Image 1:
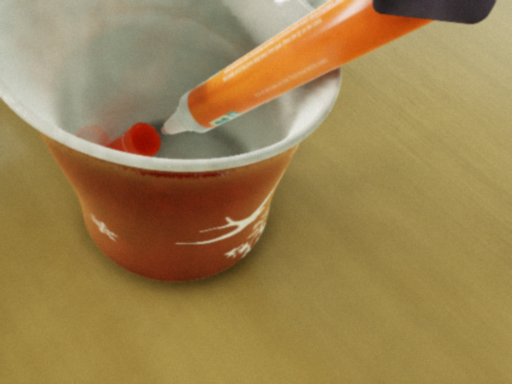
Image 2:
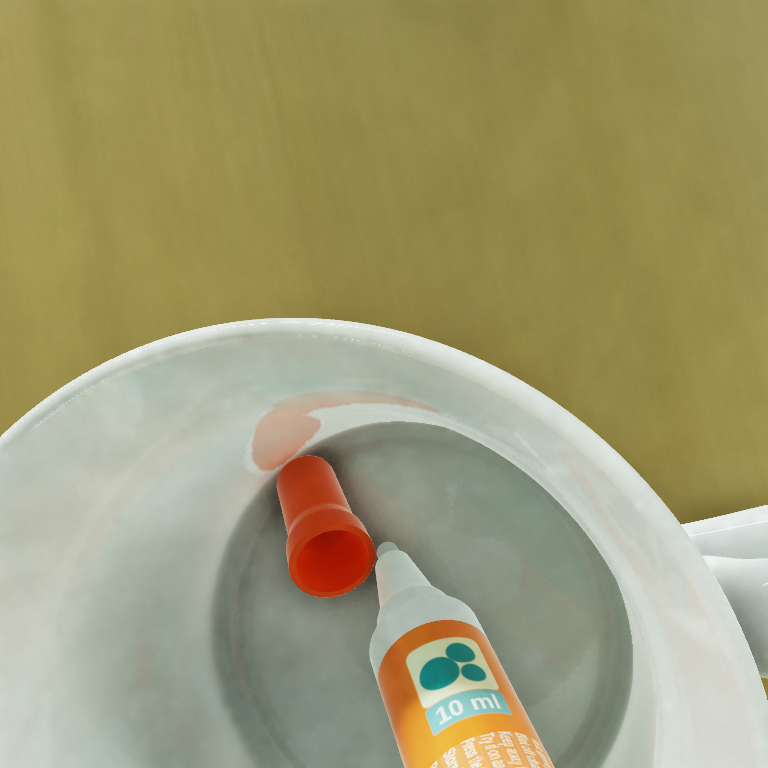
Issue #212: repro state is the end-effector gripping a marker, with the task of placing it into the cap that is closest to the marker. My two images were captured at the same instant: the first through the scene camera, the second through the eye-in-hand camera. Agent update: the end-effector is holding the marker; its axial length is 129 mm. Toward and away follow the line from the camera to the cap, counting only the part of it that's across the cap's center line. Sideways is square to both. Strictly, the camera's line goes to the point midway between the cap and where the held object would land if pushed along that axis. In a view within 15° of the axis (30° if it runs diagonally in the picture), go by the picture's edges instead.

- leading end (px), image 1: (163, 131)
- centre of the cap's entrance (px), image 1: (145, 139)
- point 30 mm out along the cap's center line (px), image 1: (187, 119)
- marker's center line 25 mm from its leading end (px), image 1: (196, 112)
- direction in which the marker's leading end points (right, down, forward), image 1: [-0.73, 0.17, 0.66]
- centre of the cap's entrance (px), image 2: (332, 561)
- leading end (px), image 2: (385, 548)
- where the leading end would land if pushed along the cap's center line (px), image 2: (382, 541)
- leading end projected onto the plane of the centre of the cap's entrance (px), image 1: (161, 132)

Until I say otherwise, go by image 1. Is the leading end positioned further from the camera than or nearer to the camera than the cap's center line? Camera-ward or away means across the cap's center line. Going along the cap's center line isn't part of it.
further

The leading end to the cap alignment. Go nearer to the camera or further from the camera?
nearer

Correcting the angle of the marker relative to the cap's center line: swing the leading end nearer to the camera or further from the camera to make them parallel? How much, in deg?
1 deg nearer
